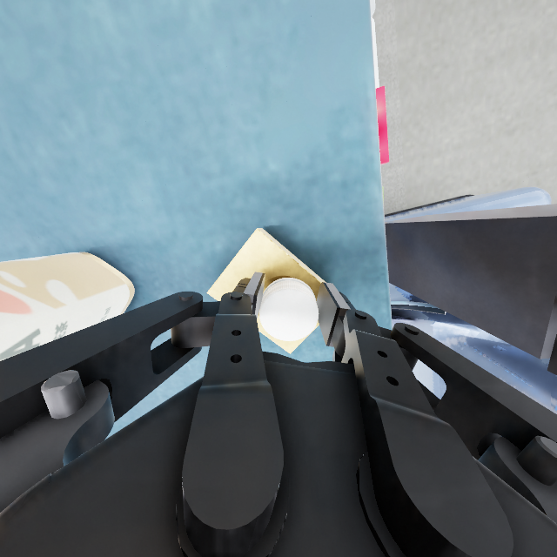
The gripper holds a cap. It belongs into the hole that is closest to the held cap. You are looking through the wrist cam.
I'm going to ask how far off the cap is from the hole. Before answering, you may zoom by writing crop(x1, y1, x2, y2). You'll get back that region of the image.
crop(260, 240, 370, 350)
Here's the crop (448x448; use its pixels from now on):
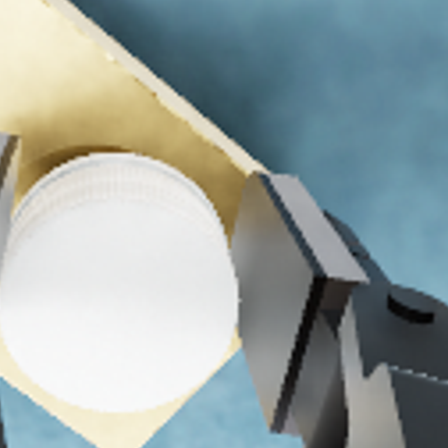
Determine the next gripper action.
Move the cap 3.4 mm to the left and 1.2 mm further from the camera. Then push it straight in.
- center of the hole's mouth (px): x=94, y=258
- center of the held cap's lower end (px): x=114, y=258
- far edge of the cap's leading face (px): x=121, y=355
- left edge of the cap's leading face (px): x=4, y=265
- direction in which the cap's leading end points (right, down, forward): [0.02, -0.29, 0.96]
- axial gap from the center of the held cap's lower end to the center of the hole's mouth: 3.4 mm
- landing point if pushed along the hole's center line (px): x=113, y=250
